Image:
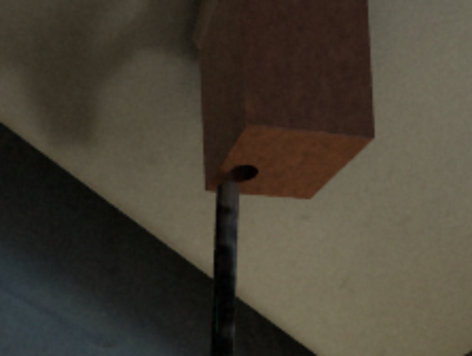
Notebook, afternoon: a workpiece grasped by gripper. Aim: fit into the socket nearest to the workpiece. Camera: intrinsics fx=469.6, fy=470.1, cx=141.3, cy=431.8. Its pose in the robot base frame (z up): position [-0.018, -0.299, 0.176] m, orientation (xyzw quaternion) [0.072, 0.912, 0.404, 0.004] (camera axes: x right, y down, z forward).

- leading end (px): (228, 185)
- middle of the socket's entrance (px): (242, 173)
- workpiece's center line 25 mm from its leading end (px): (226, 252)
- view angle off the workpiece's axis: 59°
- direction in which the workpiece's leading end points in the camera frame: [0.04, -1.00, 0.06]
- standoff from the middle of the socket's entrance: 3.7 mm
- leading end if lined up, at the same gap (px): (243, 183)
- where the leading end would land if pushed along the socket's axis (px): (227, 175)
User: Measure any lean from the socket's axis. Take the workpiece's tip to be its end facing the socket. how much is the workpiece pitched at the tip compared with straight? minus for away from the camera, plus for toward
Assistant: -3°
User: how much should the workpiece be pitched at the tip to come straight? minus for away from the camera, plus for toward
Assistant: +3°
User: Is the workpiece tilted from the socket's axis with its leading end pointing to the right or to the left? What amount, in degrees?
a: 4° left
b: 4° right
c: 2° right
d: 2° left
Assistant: b
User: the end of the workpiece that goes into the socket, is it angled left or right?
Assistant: right
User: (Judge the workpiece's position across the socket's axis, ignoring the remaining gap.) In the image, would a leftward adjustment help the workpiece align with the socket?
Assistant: No
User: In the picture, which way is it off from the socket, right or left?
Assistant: left
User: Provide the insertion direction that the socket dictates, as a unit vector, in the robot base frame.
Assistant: [-0.09, -0.64, -0.76]
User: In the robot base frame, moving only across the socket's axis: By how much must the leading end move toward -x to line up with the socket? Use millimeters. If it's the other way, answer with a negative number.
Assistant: 5.3
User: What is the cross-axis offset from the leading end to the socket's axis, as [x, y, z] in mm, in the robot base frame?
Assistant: [-5.3, 0.0, 0.6]
